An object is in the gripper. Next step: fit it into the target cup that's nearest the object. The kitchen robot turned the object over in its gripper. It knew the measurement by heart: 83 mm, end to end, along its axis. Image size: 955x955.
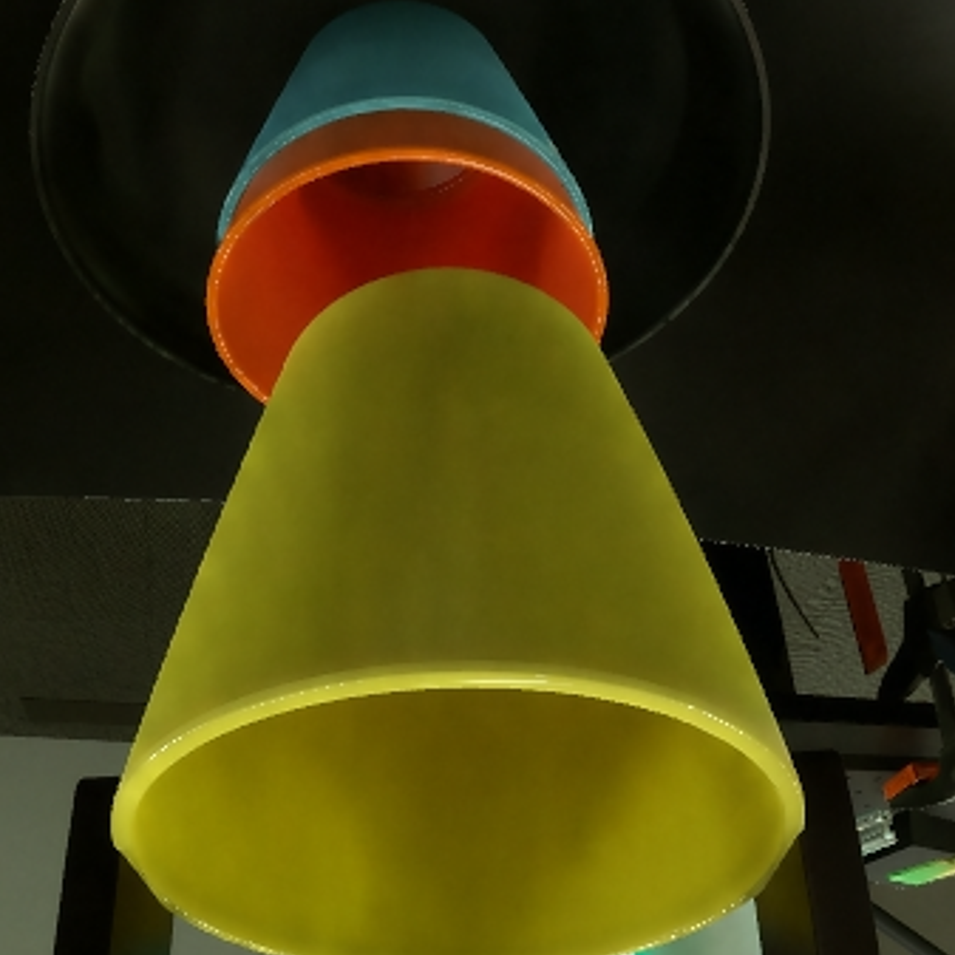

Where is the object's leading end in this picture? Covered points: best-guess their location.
(445,404)

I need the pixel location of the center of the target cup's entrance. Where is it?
(407,317)

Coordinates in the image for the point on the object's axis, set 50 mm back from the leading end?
(454,640)

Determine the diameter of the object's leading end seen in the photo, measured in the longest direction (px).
329 px

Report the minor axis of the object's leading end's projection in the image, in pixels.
255 px

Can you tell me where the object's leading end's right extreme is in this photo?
(609,404)

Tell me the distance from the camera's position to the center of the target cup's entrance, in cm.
18.9 cm

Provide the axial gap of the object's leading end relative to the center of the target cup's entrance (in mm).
32.4 mm

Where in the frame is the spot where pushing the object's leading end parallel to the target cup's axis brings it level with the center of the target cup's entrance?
(438,284)

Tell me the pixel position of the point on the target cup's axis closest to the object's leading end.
(411,437)

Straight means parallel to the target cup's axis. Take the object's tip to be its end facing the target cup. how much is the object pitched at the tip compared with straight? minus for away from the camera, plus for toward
-8°

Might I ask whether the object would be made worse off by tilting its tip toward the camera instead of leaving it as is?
No

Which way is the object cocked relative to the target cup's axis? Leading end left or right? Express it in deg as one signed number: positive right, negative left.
1

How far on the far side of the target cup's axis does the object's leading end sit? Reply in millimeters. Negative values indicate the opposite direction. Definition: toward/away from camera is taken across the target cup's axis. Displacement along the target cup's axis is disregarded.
-8.1

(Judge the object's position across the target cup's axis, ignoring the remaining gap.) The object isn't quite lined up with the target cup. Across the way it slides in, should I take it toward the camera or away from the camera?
away

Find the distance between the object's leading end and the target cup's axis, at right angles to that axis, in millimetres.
10.1 mm
